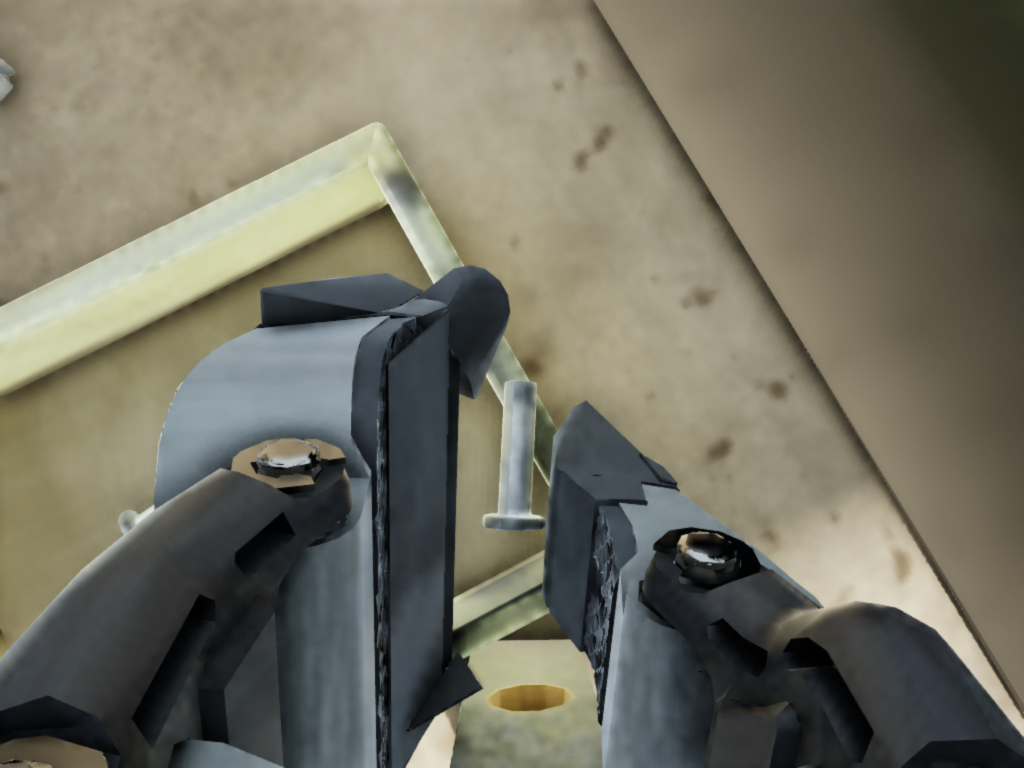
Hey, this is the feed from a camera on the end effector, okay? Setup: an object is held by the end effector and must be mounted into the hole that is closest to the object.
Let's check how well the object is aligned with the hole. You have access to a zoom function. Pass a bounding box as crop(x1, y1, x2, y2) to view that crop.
crop(230, 228, 770, 768)
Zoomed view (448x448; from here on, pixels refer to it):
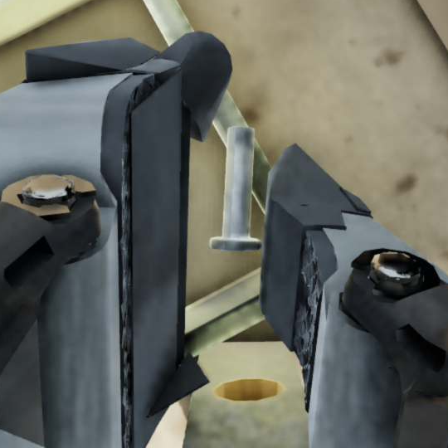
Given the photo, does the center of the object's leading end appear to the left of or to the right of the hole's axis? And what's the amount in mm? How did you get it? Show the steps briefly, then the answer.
Leading end at (235, 248), hole at (248, 389)
Gap along the axis ≈ 25.4 mm
Pushed straight in, it lands at (237, 390)
Its miss has a component of 11.3 px left
Scale that way ≈ 5.51 px/mm
Offset = 11.3 / 5.51 = 2.1 mm
Final answer: 2.1 mm left
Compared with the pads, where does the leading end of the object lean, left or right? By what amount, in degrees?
1° left
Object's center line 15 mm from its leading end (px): (239, 167)
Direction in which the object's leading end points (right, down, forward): [-0.05, 1.00, -0.07]
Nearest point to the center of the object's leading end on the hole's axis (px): (246, 248)
